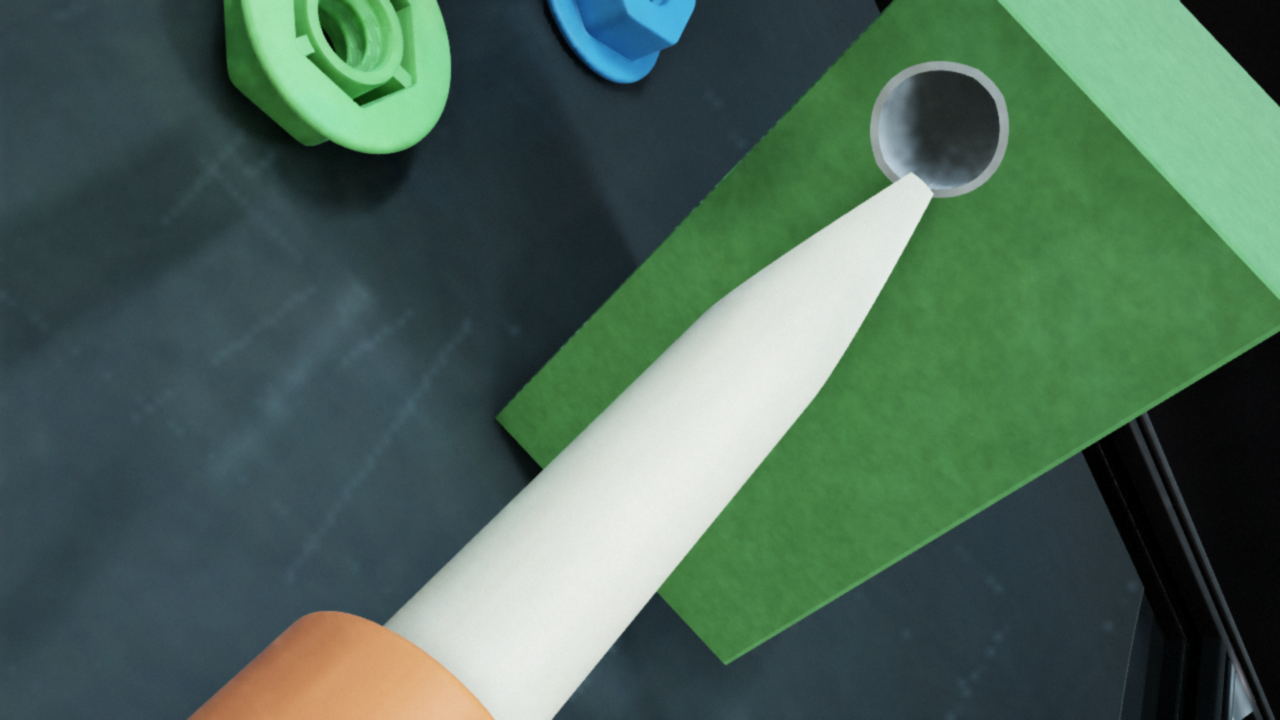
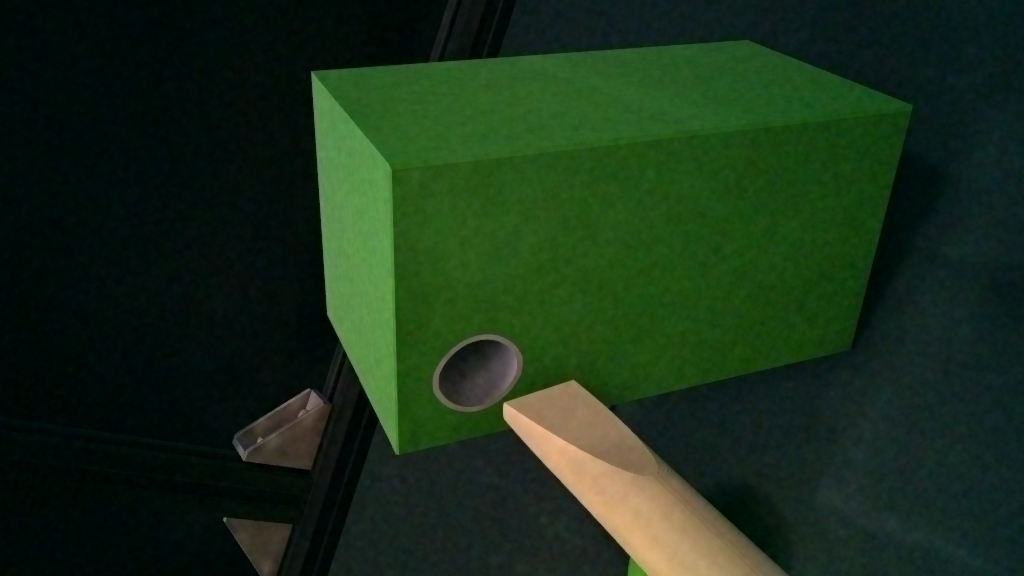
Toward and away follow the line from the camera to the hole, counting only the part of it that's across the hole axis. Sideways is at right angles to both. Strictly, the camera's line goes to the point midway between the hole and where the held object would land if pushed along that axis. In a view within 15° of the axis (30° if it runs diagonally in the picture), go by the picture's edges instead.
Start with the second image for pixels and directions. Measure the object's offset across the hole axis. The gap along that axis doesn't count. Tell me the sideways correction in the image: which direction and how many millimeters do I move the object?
Left, 5.5 mm

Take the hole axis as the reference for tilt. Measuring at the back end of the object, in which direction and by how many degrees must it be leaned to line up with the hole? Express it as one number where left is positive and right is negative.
+6°

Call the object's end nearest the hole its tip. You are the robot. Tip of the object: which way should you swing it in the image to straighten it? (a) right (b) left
a

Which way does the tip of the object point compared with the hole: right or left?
Left
